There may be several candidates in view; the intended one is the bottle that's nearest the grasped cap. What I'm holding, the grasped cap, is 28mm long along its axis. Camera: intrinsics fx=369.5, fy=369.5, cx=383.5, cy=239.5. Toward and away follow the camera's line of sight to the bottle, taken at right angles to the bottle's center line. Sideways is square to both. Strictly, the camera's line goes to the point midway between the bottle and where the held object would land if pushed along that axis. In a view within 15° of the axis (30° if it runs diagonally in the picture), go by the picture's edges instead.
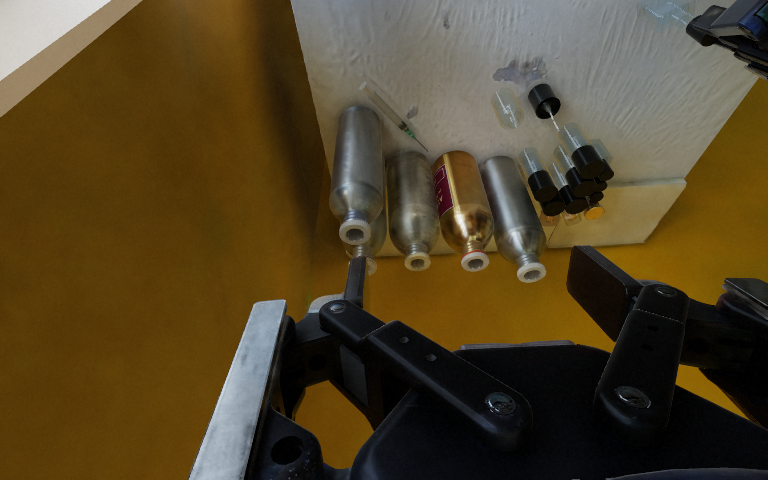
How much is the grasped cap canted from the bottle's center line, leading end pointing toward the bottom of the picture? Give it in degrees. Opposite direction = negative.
-1.2
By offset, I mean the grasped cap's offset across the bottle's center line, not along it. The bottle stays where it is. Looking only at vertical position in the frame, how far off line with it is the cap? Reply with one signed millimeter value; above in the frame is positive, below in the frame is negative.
+3.8 mm
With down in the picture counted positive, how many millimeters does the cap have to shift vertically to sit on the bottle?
3.8 mm
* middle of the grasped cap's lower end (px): x=696, y=25
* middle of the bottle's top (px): x=682, y=21
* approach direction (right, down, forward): [-0.02, -0.76, 0.65]
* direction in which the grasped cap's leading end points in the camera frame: [-0.04, -0.78, 0.63]
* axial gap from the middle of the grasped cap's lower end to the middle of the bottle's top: 19.5 mm
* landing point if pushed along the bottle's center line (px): x=686, y=18
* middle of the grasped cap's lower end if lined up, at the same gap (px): x=692, y=28
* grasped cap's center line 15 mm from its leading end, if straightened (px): x=705, y=30
